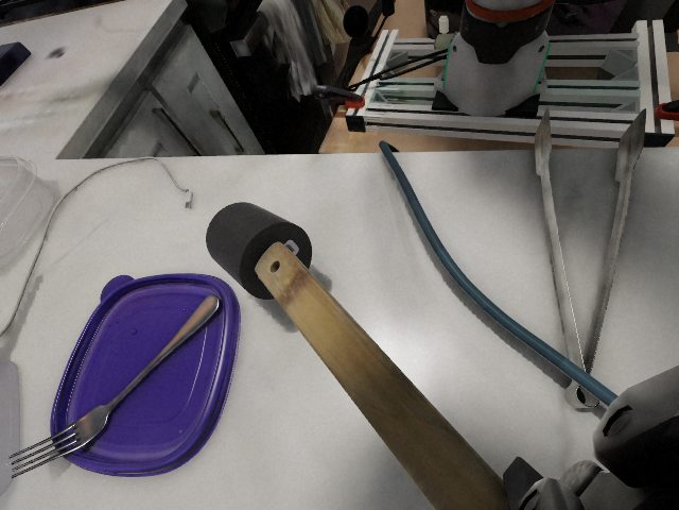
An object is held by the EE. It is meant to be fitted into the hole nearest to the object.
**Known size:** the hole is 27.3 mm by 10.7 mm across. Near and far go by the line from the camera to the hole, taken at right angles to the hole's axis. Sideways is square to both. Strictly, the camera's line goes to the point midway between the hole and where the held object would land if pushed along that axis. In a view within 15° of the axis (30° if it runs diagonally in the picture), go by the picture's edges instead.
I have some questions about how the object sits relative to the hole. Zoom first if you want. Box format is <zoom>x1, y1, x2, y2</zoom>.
<zoom>180, 150, 370, 340</zoom>
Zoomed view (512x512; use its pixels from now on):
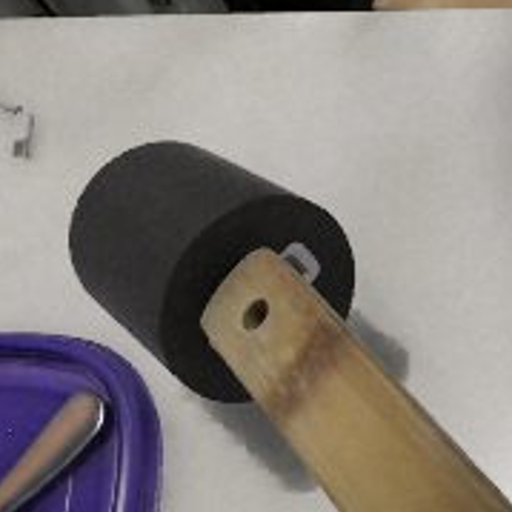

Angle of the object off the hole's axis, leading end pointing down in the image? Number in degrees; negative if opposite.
-9

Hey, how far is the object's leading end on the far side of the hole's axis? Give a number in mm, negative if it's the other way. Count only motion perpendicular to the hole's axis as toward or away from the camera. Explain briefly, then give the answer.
Leading end at (234, 283), hole at (265, 302)
Gap along the axis ≈ 3.3 mm
Pushed straight in, it lands at (228, 279)
Its miss has a component of 44.4 px towards the camera
Scale that way ≈ 3.29 px/mm
Offset = 44.4 / 3.29 = 13.5 mm
Answer: -13.5

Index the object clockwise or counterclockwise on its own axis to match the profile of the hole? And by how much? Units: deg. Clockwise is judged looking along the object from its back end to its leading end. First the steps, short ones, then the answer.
Across its leading end, its midline runs from (212, 311) to (257, 256)
Matched to the hole, that would run from (207, 308) to (261, 259)
So it's rolled about 10° counterclockwise
Answer: 10 degrees clockwise
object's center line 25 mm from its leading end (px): (278, 335)
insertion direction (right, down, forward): [-0.65, -0.34, 0.68]
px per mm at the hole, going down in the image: 4.0
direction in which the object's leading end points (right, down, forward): [-0.55, -0.45, 0.71]
